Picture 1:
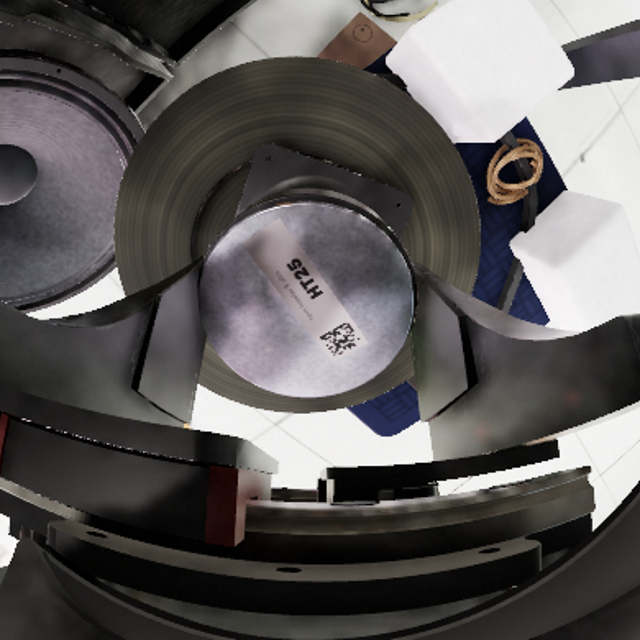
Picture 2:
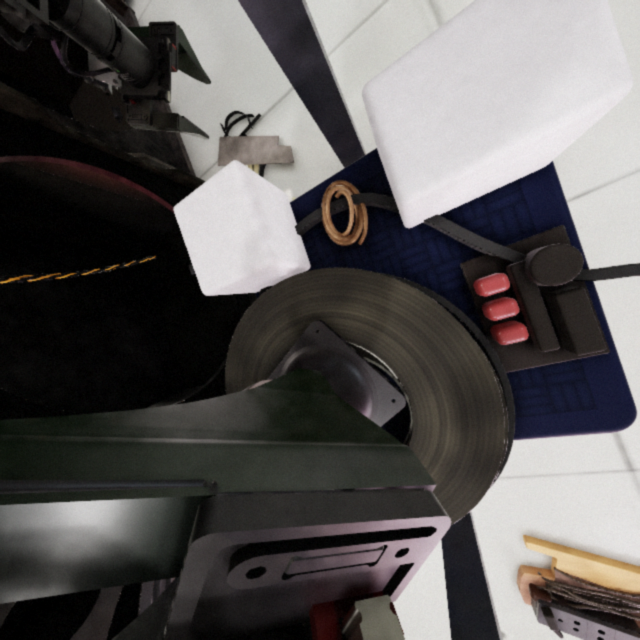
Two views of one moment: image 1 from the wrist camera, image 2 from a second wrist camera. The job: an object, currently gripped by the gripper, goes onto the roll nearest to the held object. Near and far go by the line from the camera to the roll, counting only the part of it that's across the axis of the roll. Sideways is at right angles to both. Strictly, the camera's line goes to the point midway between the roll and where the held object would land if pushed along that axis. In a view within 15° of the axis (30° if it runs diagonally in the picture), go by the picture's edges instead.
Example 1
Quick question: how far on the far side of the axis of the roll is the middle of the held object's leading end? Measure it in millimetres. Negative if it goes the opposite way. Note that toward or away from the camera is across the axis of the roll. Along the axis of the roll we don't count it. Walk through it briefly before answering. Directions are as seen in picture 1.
Picture 1: leading end at [311, 243], roll at [291, 260]
Picture 2: leading end at [326, 393], roll at [333, 410]
Let g be the gap along the axis, d the offset away from picture 1's camera, and s the offset to the right in picture 1
s ≈ 10.3 mm
In picture 1 it looks -12.1 mm out along the axis: 0.31 g + 0.95 d - 0.08 s = -12.1
In picture 2 it looks -7.7 mm out along the axis: 0.58 g + 0.01 d - 0.81 s = -7.7
Solving: g = 1.3 mm, d = -12.3 mm
Final answer: -12.3
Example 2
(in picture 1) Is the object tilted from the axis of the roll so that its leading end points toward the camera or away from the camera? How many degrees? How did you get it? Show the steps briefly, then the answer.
If it were straight, the object would be seen about 15° from end-on
It's seen about 16° from end-on
Its rear end leans 16 - 15 = 1° away from the camera, so its leading end points toward the camera
Final answer: Toward, 1°
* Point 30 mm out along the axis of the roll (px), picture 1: [286, 277]
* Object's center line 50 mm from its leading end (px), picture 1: [309, 274]
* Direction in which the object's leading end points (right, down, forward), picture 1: [0.03, -0.28, 0.96]
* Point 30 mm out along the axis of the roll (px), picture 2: [319, 432]
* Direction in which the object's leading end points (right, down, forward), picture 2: [0.36, -0.17, 0.92]
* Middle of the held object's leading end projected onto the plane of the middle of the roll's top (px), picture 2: [326, 392]
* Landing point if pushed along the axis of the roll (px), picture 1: [311, 242]
